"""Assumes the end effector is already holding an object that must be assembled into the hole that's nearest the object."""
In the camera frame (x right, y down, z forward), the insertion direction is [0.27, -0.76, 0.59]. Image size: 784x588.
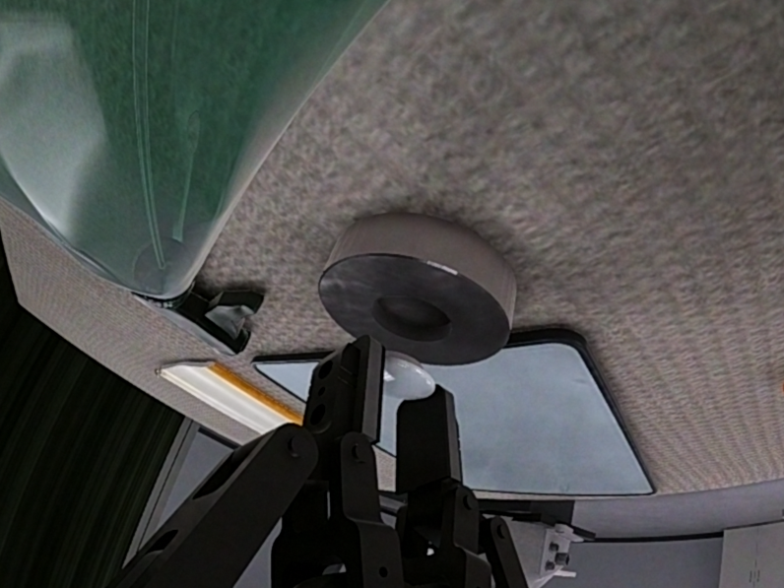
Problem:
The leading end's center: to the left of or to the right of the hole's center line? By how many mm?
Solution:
left, 0.1 mm

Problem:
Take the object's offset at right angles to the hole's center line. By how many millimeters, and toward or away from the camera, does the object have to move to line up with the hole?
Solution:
3.2 mm toward the camera.

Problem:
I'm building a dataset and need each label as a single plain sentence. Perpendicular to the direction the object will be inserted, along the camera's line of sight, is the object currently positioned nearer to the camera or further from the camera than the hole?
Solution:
It is positioned further from the camera.

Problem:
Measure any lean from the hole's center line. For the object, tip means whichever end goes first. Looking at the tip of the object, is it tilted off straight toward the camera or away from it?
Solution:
Away
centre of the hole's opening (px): (410, 319)
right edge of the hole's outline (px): (450, 331)
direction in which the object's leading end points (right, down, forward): [0.25, -0.75, 0.61]
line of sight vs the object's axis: 65°
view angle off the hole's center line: 60°
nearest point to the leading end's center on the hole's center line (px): (398, 361)
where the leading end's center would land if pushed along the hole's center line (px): (409, 324)
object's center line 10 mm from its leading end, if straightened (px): (389, 390)
